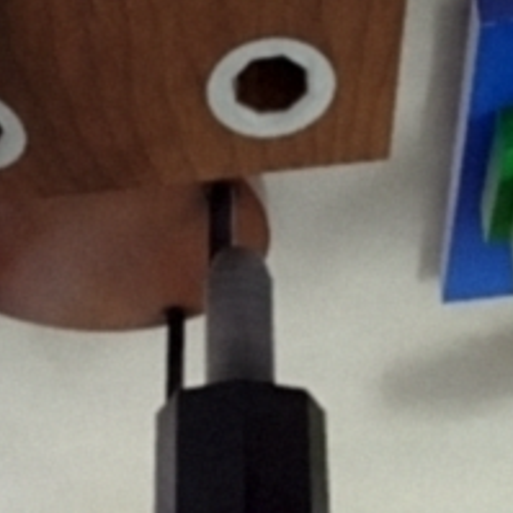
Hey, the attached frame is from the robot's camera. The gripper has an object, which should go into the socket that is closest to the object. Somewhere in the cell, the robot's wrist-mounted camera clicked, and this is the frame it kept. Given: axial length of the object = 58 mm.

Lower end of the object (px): (238, 258)
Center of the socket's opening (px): (270, 91)
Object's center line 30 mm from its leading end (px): (240, 451)
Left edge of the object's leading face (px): (210, 259)
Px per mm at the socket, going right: 6.3
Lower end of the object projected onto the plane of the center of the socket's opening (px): (235, 91)
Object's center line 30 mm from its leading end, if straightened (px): (241, 450)
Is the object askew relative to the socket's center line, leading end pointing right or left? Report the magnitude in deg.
0°
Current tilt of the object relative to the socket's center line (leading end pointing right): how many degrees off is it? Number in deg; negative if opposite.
0
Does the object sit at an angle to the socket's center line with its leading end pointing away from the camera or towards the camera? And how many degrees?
Towards, 1°
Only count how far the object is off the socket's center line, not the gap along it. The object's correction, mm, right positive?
5.5 mm
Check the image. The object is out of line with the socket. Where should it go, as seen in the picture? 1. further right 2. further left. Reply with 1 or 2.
1
